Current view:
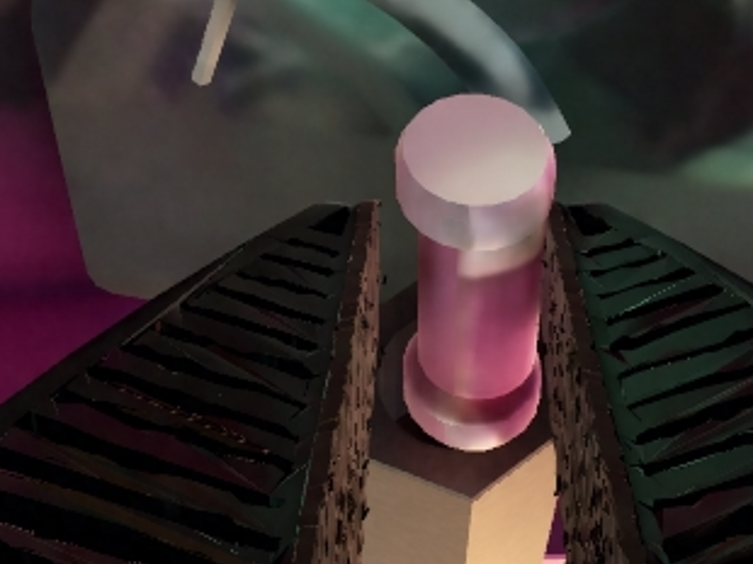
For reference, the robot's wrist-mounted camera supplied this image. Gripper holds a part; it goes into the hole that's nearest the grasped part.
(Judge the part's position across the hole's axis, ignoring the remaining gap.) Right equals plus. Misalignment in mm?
1.9 mm
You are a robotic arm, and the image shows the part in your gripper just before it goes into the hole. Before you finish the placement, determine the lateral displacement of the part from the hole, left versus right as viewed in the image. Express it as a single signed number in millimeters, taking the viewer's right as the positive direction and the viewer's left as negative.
+1.9 mm
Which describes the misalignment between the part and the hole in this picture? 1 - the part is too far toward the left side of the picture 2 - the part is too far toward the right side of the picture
2
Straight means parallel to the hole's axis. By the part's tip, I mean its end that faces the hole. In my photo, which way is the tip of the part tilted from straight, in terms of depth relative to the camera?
Toward the camera
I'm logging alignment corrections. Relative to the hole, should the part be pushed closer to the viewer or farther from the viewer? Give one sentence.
It should be pushed farther from the viewer.
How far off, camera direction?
2.2 mm too close to the camera.
